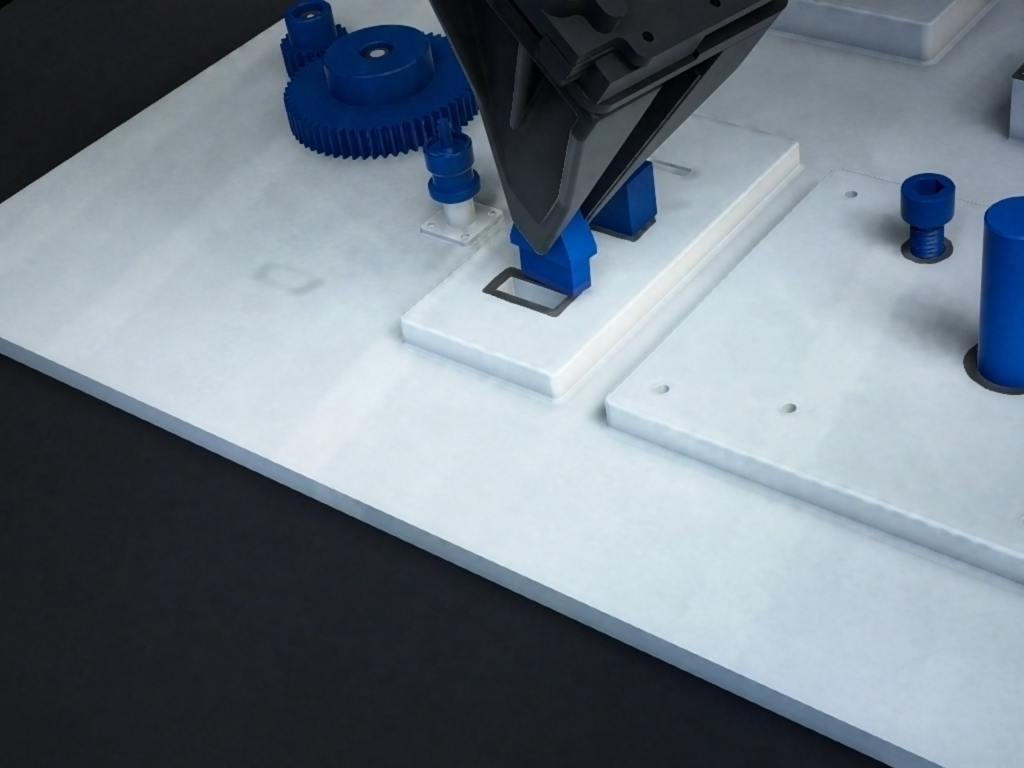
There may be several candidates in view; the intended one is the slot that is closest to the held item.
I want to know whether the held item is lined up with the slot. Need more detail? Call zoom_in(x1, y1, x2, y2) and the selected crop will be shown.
zoom_in(430, 180, 670, 420)
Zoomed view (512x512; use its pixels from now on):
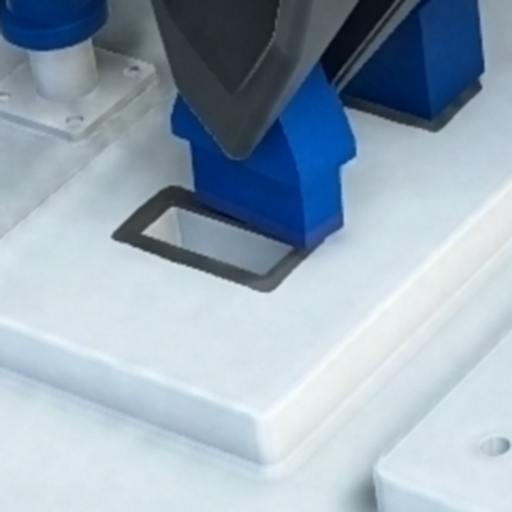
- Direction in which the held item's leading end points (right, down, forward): [0.09, 0.81, 0.58]
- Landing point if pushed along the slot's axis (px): (270, 219)
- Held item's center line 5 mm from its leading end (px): (266, 177)
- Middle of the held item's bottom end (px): (269, 212)
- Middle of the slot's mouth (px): (216, 237)
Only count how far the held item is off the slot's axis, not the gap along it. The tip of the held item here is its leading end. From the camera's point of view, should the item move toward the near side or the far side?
Toward the near side.
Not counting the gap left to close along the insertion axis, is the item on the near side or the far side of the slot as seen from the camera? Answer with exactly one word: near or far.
far
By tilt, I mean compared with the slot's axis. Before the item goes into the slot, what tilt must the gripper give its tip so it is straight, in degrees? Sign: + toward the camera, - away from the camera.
-3°
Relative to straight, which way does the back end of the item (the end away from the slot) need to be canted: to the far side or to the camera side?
Camera side
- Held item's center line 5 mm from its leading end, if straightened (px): (264, 178)
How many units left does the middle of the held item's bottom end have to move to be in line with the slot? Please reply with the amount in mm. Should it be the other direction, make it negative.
6.7
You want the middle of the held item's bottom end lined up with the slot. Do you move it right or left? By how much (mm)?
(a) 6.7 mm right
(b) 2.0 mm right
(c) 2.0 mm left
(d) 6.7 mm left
d
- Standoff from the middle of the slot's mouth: 1.0 mm
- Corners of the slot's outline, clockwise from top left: (134, 232), (171, 199), (300, 242), (263, 276)
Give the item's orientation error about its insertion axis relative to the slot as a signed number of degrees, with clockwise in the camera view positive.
7°
